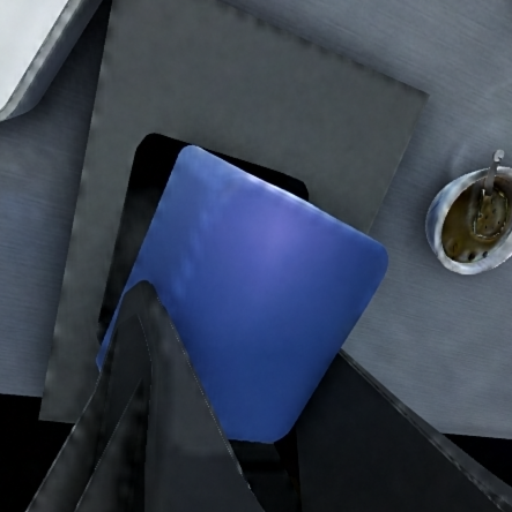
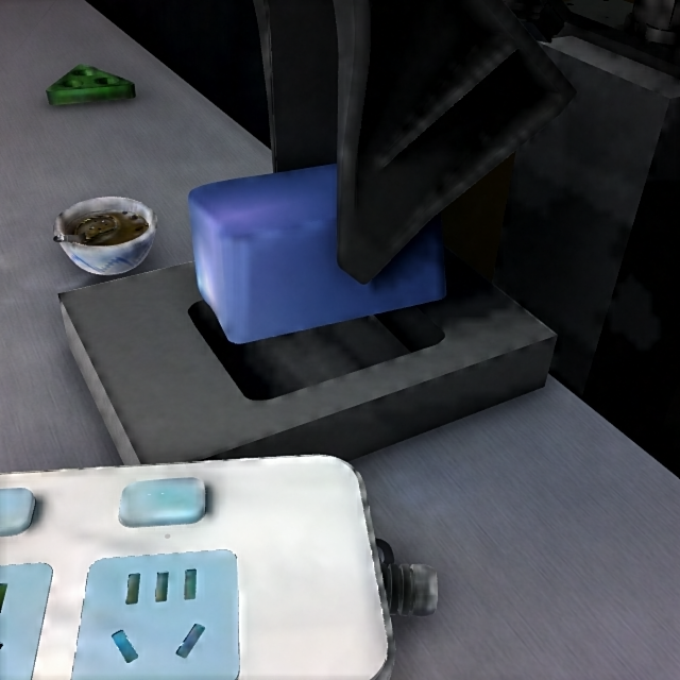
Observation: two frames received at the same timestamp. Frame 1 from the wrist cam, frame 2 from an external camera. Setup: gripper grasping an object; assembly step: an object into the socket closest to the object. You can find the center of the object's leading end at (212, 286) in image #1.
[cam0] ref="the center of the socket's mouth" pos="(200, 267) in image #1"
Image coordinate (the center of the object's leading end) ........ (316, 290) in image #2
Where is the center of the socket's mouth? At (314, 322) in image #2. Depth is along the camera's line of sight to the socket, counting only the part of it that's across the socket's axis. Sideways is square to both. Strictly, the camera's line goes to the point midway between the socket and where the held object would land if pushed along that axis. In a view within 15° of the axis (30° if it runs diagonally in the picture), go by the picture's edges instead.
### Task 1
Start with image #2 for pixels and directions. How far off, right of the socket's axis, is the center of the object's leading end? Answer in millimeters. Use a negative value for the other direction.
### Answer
1
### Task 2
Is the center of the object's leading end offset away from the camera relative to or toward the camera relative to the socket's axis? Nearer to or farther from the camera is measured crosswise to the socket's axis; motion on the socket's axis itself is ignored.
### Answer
away
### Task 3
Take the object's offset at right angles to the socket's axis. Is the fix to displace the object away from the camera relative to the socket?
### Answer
No
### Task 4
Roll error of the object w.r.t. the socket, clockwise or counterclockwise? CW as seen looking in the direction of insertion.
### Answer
clockwise
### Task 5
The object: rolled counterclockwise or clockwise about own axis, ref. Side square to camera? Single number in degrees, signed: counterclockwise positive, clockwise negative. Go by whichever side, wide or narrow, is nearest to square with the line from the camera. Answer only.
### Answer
17
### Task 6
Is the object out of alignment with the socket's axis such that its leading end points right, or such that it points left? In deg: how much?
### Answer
right, 6 degrees
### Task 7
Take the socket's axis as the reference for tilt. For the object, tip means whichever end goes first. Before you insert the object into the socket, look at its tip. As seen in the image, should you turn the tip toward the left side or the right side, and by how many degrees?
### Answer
The left side, 6 degrees
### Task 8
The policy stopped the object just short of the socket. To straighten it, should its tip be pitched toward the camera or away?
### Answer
Its tip should be pitched away from the camera.
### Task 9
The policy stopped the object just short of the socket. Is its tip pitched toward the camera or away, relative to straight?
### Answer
Its tip is pitched toward the camera.
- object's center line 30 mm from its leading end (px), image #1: (253, 329)
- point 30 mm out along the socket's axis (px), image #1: (218, 302)
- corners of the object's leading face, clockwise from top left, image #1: (183, 138), (326, 211), (231, 389), (91, 364)
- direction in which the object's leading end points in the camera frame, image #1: [-0.39, -0.47, 0.79]
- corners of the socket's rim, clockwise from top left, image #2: (181, 305), (363, 257), (452, 339), (249, 406)
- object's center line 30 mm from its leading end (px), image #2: (309, 207)
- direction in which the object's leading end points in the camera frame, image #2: [0.06, 0.89, 0.46]
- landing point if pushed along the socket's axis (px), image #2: (315, 316)
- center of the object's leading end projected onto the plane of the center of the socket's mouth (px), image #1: (205, 274)
